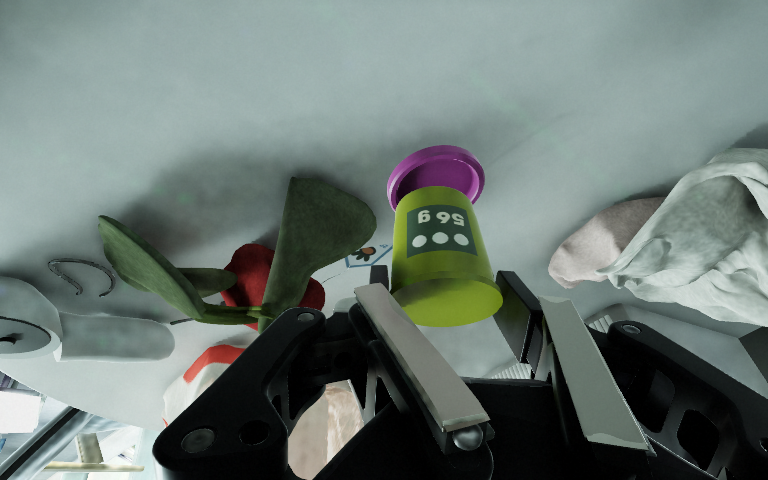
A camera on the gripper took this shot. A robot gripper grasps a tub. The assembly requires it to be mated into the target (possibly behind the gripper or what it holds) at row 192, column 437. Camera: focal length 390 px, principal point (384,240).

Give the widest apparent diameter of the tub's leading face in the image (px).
78
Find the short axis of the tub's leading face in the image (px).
48
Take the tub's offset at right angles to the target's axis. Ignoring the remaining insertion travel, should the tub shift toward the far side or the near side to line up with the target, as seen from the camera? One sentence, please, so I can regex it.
It should shift toward the far side.
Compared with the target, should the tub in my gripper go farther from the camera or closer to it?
It should go farther from the camera.
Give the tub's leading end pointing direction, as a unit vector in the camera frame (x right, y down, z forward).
[0.02, -0.83, 0.56]
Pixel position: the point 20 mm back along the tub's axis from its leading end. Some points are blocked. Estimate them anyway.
(435,245)
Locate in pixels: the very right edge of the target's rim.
(478,179)
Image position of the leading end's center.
(433,211)
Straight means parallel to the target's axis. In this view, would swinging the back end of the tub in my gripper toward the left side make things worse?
Yes
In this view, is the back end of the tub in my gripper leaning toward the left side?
Yes
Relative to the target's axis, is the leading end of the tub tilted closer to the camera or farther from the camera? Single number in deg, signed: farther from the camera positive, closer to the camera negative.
-2
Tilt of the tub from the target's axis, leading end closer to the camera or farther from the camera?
Closer
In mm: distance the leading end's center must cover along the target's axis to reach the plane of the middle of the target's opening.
14.6 mm
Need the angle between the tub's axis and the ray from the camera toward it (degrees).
52
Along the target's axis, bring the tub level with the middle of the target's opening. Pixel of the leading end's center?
(427,190)
